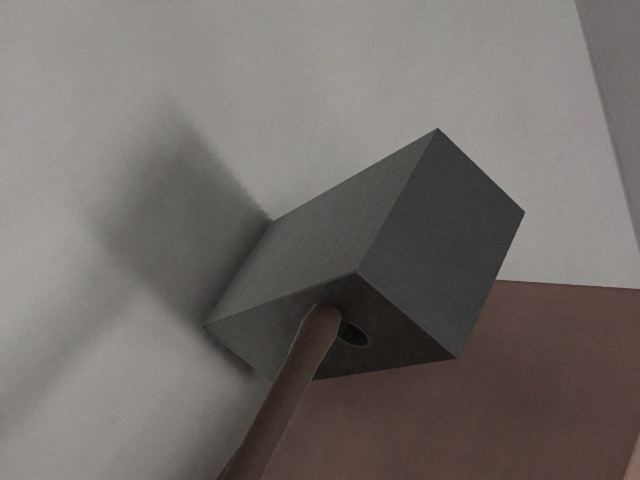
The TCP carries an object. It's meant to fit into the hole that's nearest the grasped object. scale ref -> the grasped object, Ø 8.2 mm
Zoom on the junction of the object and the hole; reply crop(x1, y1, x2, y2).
crop(190, 200, 410, 420)
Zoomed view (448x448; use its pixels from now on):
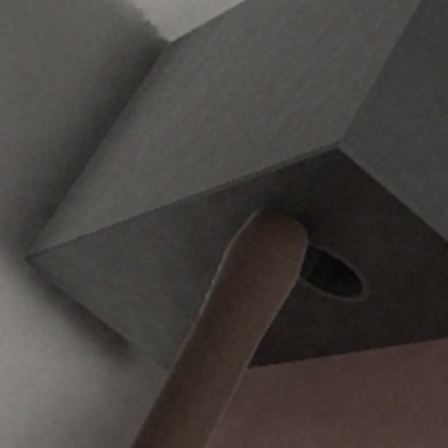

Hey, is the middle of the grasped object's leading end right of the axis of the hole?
no

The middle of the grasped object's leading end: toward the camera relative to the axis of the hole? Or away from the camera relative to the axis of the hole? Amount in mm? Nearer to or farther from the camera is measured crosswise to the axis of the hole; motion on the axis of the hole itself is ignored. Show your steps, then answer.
Leading end at (279, 229), hole at (323, 271)
Gap along the axis ≈ 1.5 mm
Pushed straight in, it lands at (285, 219)
Its miss has a component of 26.6 px toward the camera
Scale that way ≈ 3.71 px/mm
Offset = 26.6 / 3.71 = 7.2 mm
=> toward, 7.2 mm

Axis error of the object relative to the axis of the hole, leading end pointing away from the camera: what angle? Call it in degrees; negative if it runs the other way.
10

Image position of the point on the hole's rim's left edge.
(284, 248)

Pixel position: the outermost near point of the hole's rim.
(332, 255)

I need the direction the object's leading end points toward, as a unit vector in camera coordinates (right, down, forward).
[0.39, -0.68, 0.63]

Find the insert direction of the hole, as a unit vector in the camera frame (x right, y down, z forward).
[0.46, -0.74, 0.49]
